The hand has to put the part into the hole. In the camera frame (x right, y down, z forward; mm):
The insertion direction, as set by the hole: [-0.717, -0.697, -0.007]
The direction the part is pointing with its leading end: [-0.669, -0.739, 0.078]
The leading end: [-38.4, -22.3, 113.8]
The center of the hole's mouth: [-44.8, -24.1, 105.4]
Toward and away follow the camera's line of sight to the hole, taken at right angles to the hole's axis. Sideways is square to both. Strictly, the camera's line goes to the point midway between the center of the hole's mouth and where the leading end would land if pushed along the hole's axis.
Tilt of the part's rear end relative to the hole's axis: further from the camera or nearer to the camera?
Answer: Nearer
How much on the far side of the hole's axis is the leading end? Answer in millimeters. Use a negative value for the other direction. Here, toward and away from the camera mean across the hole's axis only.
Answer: 7.9
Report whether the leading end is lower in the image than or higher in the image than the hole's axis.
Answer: Higher
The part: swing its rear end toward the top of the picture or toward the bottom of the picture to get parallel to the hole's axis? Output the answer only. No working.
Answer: Up
